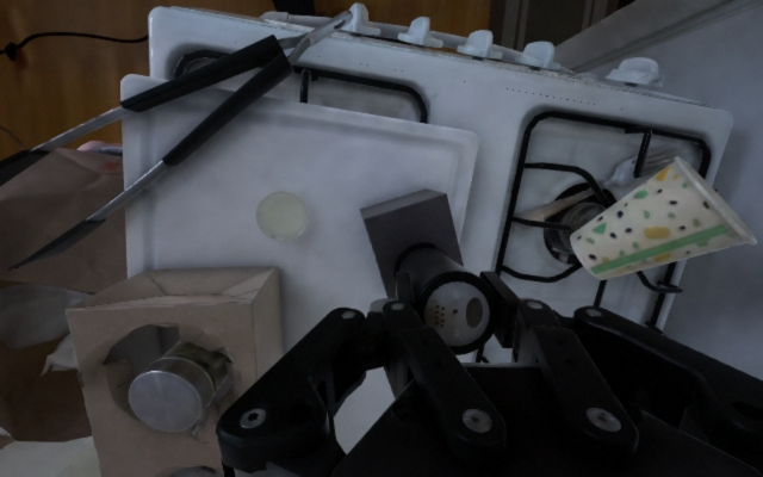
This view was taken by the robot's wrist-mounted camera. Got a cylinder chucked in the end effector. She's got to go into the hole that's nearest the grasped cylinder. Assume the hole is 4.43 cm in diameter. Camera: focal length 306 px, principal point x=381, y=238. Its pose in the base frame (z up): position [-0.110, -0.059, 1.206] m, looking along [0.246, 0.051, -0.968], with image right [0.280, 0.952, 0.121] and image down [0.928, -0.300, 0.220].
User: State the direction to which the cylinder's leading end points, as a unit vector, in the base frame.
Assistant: [0.18, 0.08, -0.98]
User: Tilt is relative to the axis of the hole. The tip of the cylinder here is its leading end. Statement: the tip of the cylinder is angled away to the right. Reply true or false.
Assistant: true
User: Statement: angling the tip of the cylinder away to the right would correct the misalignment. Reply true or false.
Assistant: false
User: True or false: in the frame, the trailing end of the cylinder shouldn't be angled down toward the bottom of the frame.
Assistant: False
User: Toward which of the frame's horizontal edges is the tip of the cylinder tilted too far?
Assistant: Toward the bottom edge
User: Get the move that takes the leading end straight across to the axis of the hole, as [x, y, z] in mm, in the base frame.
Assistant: [-2.0, -0.5, 0.0]
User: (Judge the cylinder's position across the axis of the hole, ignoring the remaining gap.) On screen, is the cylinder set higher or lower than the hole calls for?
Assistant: lower
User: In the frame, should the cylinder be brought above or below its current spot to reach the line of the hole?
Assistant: Above
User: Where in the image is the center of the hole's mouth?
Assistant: x=423, y=271
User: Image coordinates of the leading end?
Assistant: x=426, y=275
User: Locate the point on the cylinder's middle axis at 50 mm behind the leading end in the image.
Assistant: x=438, y=292
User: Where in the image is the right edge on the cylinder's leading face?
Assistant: x=454, y=275
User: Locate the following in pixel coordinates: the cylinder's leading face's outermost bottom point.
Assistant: x=425, y=303
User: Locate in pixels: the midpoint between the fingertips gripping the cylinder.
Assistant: x=442, y=287
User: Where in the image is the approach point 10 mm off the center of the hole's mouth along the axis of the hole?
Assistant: x=426, y=275
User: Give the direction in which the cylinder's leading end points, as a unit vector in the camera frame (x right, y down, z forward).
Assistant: [0.01, -0.07, 1.00]
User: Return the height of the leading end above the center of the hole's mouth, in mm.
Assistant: 5 mm
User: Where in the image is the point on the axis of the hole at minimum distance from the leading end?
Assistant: x=424, y=273
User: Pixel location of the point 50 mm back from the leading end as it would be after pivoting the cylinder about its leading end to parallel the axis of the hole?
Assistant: x=448, y=304
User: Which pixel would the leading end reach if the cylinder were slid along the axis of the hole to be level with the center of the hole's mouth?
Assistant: x=424, y=273
